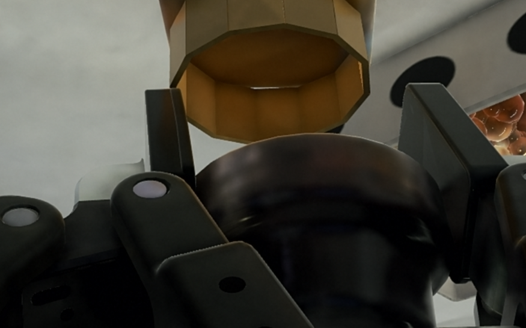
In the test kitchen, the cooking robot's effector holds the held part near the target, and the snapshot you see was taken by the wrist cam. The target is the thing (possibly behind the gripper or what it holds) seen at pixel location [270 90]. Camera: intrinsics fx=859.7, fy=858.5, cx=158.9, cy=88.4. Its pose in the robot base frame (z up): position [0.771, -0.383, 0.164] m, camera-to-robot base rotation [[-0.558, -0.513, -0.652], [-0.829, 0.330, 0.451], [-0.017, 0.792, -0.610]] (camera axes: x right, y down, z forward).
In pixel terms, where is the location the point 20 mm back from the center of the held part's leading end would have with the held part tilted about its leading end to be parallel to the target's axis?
[316, 311]
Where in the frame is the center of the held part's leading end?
[305, 205]
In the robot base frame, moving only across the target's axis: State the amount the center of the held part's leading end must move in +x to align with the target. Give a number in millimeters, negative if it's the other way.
5.1
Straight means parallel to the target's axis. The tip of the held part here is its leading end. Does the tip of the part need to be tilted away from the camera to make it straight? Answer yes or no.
no
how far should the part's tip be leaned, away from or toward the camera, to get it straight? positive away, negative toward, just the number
-7°
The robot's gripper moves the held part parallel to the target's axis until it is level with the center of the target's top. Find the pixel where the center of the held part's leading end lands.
[295, 98]
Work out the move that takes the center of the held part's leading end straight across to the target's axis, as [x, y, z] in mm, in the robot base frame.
[5.1, 2.8, 0.0]
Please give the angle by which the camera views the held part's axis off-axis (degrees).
53°
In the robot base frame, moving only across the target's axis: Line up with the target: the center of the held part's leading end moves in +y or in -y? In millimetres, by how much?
+y, 2.8 mm
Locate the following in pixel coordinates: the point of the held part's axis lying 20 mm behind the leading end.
[316, 304]
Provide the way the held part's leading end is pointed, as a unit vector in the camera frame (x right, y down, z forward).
[0.03, -0.71, 0.70]
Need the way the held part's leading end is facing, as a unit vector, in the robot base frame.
[-0.11, 0.06, -0.99]
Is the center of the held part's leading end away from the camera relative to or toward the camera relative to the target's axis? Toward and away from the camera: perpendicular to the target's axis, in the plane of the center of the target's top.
Away
